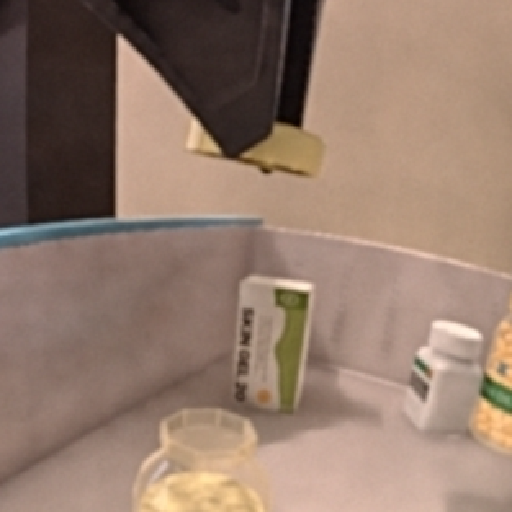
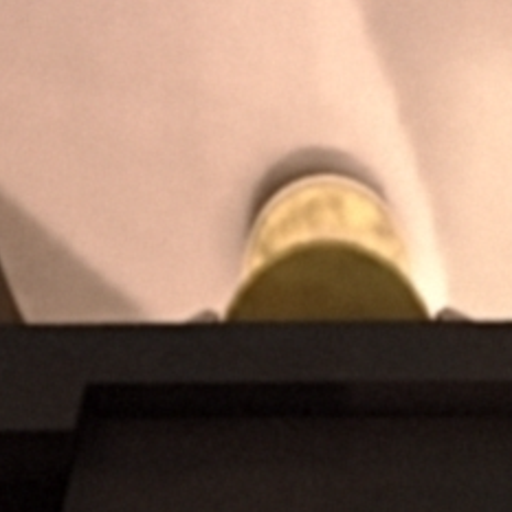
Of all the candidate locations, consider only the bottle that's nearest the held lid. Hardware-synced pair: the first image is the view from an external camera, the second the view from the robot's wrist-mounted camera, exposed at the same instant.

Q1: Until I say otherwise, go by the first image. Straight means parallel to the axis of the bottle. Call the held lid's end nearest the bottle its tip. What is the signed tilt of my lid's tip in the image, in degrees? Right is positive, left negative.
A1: -8°
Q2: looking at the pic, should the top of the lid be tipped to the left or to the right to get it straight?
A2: left
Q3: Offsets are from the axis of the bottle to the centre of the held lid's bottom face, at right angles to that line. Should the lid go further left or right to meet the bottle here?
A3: left
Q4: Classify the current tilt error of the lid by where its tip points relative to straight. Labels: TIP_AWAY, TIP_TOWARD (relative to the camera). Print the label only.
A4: TIP_AWAY
